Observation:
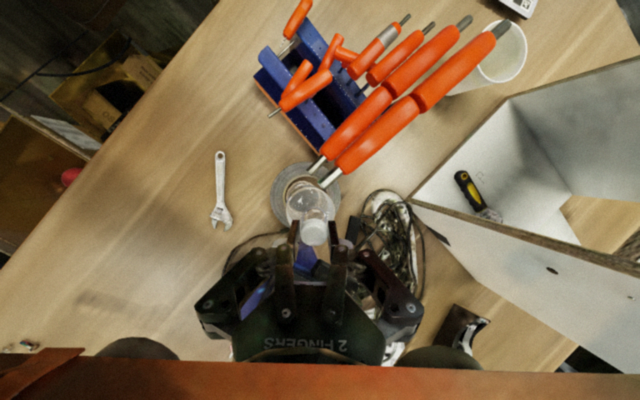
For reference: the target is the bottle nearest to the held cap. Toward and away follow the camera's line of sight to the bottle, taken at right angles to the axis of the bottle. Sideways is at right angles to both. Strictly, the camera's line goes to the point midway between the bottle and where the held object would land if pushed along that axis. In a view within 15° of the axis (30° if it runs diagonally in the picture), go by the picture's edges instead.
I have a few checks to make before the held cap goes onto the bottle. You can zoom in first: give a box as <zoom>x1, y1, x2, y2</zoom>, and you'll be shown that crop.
<zoom>250, 170, 350, 270</zoom>
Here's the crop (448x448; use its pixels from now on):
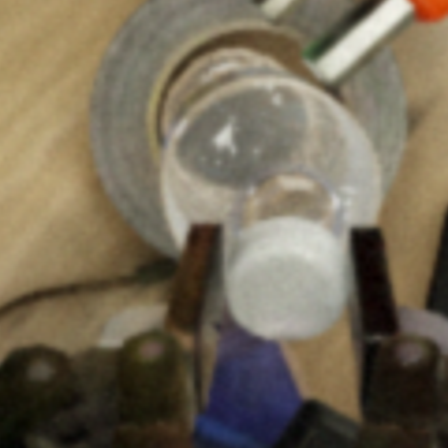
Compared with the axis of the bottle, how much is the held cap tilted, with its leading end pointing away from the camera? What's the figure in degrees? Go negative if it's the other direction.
-20
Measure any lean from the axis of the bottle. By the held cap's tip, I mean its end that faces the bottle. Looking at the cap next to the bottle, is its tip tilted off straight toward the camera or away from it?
Its tip is tilted off toward the camera.
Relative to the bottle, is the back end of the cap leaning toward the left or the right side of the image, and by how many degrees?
Toward the left side, 16 degrees
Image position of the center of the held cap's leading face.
[287, 265]
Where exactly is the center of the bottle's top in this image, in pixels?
[292, 223]
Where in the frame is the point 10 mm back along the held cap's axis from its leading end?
[286, 297]
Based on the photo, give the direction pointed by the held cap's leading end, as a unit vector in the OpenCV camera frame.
[0.00, -0.56, 0.83]
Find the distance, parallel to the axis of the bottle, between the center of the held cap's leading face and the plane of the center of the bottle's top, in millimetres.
Unclear at this size: roughly 6 to 31 mm. A closer look would help.
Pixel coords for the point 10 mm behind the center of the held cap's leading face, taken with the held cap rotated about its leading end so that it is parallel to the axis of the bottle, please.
[292, 279]
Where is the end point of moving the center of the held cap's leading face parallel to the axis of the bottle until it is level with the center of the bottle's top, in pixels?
[274, 232]
